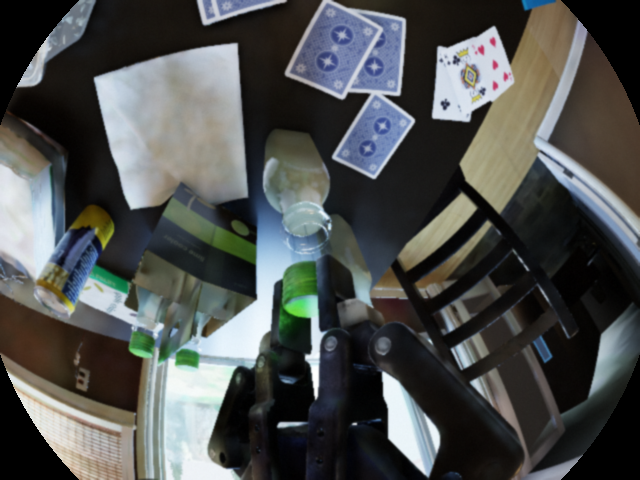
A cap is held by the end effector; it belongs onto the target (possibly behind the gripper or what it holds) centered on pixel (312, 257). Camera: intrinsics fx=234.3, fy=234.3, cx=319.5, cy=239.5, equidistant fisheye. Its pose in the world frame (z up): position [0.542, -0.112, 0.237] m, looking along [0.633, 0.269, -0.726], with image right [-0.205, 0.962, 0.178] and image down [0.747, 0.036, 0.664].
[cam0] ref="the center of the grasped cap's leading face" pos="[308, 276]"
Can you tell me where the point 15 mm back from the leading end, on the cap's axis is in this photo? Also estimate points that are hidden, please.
[309, 302]
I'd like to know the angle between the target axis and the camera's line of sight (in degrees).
47 degrees
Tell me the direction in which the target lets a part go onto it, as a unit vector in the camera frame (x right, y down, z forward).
[-0.18, -0.66, 0.73]
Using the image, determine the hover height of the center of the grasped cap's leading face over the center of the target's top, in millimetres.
3.5 mm
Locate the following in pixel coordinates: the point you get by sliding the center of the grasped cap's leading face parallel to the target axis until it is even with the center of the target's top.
[307, 270]
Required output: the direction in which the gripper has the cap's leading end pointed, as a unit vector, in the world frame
[-0.09, 0.10, -0.99]
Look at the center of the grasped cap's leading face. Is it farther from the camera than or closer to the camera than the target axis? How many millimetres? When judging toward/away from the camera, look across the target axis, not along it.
Farther, 9.4 mm
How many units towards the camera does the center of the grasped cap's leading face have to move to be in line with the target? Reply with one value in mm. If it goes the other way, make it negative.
9.4
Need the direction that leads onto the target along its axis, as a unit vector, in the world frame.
[0.00, 0.00, -1.00]
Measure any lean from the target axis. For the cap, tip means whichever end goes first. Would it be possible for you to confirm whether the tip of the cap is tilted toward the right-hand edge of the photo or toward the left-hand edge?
It is tilted toward the right-hand edge.
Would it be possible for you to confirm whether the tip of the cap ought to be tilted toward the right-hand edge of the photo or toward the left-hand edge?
It ought to be tilted toward the left-hand edge.
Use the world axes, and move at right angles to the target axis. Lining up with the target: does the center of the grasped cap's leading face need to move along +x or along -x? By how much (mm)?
-x, 10.0 mm
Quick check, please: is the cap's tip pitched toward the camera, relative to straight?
Yes
